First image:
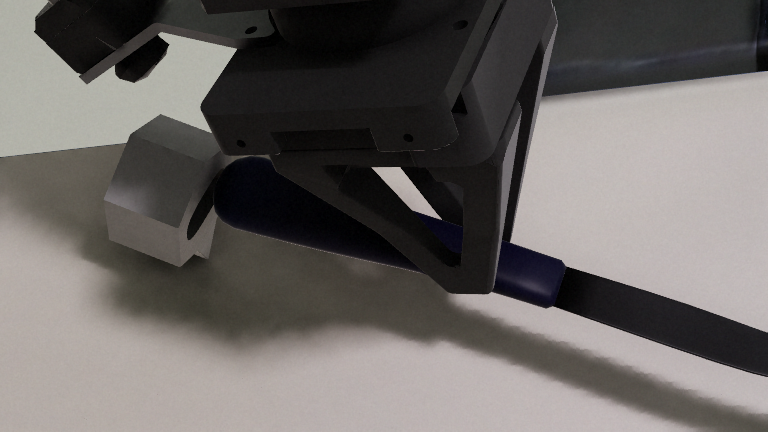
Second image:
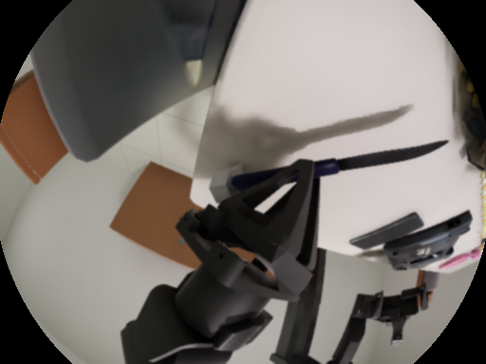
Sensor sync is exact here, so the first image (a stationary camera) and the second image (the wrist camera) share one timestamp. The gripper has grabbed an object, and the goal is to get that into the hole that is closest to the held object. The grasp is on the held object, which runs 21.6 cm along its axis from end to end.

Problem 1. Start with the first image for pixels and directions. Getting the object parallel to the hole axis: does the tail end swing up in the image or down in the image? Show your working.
Leading end at (218, 183)
50 mm back along its center line: (368, 228)
If it were straight, that would be at (365, 239)
The difference has a component of 11.3 px up in the image
At about 3.24 px/mm, that's 11.3 / 3.24 = 3.5 mm
Its tail end leans asin(3.5 / 50) = 4° that way, so its leading end points down in the image
Answer: Down
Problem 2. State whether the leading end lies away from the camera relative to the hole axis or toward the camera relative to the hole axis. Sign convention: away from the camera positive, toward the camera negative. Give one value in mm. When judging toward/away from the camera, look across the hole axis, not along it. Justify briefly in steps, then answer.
The first image: leading end at (218, 183), hole at (206, 203)
The second image: leading end at (234, 185), hole at (237, 185)
Let g be the gap along the axis, d the offset away from the first image's camera, and s the offset downward in the first image
s ≈ -7.3 mm
In the first image it looks 1.2 mm out along the axis: 0.96 g + 0.27 d = 1.2
In the second image it looks -0.6 mm across the axis (down is positive): -1.0 d + 0.08 s = -0.6
Solving: g = 1.2 mm, d = 0.0 mm
Answer: 0.0
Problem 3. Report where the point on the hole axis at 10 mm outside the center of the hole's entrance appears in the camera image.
(235, 214)
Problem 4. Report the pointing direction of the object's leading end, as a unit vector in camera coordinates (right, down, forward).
[-0.95, -0.28, 0.15]
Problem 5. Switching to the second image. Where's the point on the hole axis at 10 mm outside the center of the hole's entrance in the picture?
(244, 183)
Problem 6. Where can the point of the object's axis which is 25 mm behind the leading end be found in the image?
(252, 181)
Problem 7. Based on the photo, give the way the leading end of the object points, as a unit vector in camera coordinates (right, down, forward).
[-0.78, 0.15, 0.60]
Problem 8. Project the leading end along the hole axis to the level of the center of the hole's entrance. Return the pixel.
(233, 185)
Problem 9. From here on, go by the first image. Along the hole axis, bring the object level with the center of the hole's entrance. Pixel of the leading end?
(214, 182)
